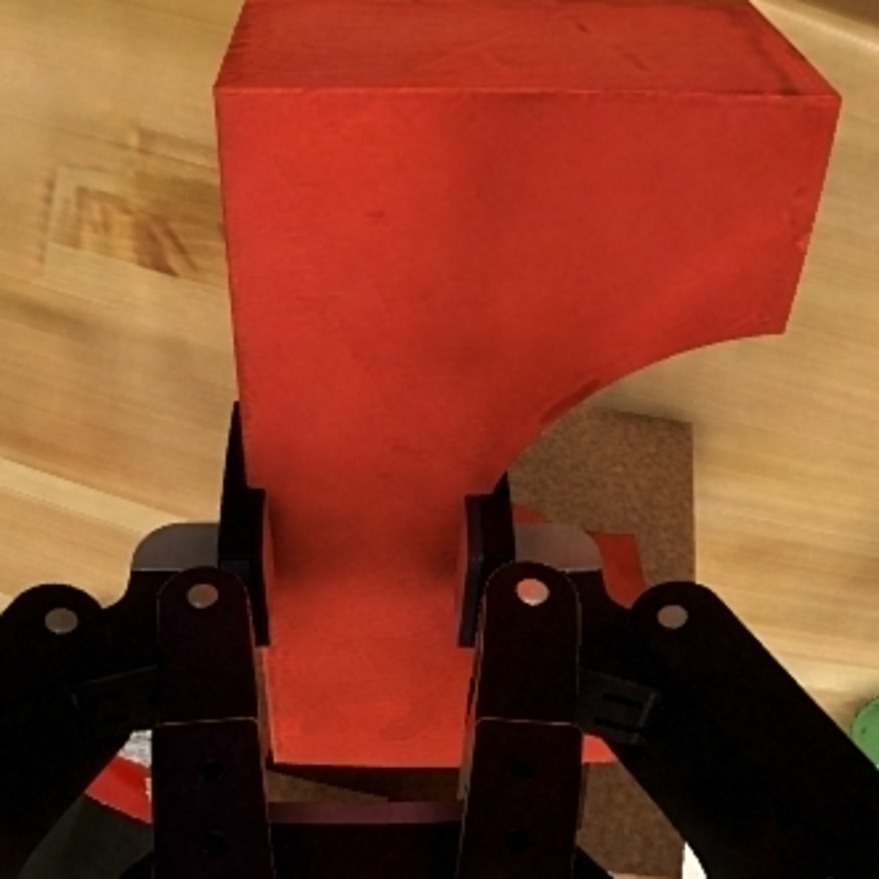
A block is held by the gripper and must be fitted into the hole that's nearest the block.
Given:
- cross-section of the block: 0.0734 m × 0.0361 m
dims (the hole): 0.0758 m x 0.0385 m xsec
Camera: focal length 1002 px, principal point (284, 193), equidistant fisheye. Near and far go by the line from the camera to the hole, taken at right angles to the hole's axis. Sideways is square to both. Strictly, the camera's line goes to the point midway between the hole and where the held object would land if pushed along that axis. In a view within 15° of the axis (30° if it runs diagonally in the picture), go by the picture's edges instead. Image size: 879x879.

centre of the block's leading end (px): (449, 696)
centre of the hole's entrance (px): (434, 730)
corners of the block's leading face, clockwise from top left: (287, 628), (604, 627), (625, 761), (273, 763)
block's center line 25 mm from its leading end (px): (459, 632)
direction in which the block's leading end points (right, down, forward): [0.04, 0.87, 0.49]
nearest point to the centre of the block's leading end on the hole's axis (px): (449, 698)
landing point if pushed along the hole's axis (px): (434, 729)
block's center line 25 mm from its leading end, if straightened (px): (471, 647)

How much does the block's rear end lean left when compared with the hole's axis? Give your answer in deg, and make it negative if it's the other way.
8

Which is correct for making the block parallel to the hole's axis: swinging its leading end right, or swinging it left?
left

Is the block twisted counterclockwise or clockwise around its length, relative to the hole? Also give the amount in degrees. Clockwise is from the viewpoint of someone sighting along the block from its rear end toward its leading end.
10° counterclockwise

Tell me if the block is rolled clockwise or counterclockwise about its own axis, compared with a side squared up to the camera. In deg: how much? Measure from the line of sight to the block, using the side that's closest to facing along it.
9° counterclockwise

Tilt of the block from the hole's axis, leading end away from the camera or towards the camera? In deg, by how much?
6° towards
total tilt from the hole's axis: 10°
